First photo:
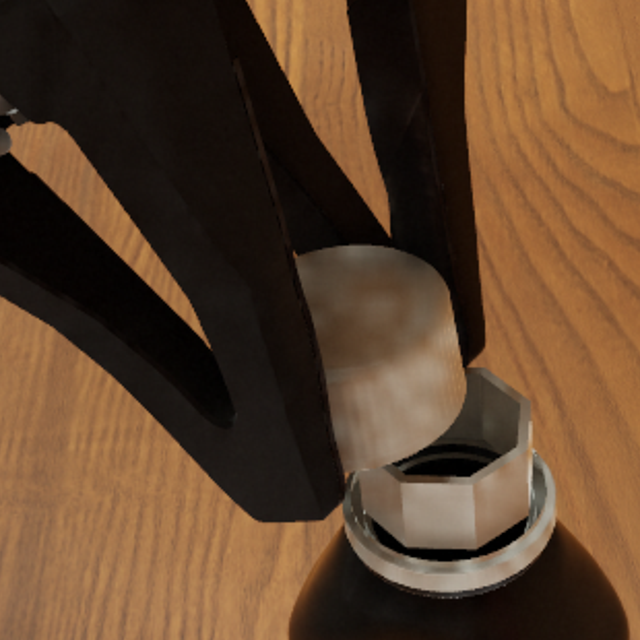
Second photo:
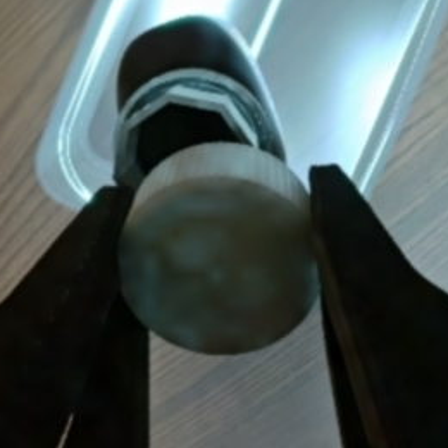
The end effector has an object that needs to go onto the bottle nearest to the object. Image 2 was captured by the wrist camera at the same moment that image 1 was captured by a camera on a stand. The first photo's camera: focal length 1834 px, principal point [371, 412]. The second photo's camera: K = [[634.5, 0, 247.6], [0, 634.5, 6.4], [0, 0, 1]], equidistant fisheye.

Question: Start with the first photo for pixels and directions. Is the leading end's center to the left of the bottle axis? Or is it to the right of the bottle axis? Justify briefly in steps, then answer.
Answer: Leading end at [355, 399], bottle at [444, 423]
Gap along the axis ≈ 3.9 mm
Pushed straight on, it lands at [357, 420]
Its miss has a component of 86.0 px to the left
Scale that way ≈ 7.44 px/mm
Offset = 86.0 / 7.44 = 11.6 mm
Answer: left
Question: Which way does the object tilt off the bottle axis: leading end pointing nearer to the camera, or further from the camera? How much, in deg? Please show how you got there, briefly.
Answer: If it were straight, the object would be seen about 48° from end-on
It's seen about 52° from end-on
Its tail end leans 52 - 48 = 4° further from the camera, so its leading end points nearer to the camera
Answer: nearer, 4°
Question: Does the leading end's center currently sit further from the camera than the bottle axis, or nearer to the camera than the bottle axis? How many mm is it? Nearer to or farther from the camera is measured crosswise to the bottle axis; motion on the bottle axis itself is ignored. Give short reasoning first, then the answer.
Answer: The first photo: leading end at [355, 399], bottle at [444, 423]
The second photo: leading end at [223, 229], bottle at [183, 165]
Let g be the gap along the axis, d the offset away from the first photo's camera, and s the offset to the right in the first photo
s ≈ -11.5 mm
In the first photo it looks 3.9 mm out along the axis: 0.73 g + 0.68 d + 0.02 s = 3.9
In the second photo it looks 6.6 mm out along the axis: 0.24 g + 0.91 d - 0.33 s = 6.6
Solving: g = 3.7 mm, d = 2.1 mm
Answer: further, 2.1 mm
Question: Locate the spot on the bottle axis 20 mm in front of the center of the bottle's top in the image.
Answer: [436, 308]
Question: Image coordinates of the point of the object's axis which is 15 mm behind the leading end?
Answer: [337, 309]
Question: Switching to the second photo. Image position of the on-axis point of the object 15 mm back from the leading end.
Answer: [218, 273]
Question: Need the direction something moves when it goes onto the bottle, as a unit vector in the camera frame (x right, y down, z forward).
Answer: [0.01, 0.03, 1.00]
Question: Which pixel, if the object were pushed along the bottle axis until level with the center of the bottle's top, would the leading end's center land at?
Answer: [224, 222]
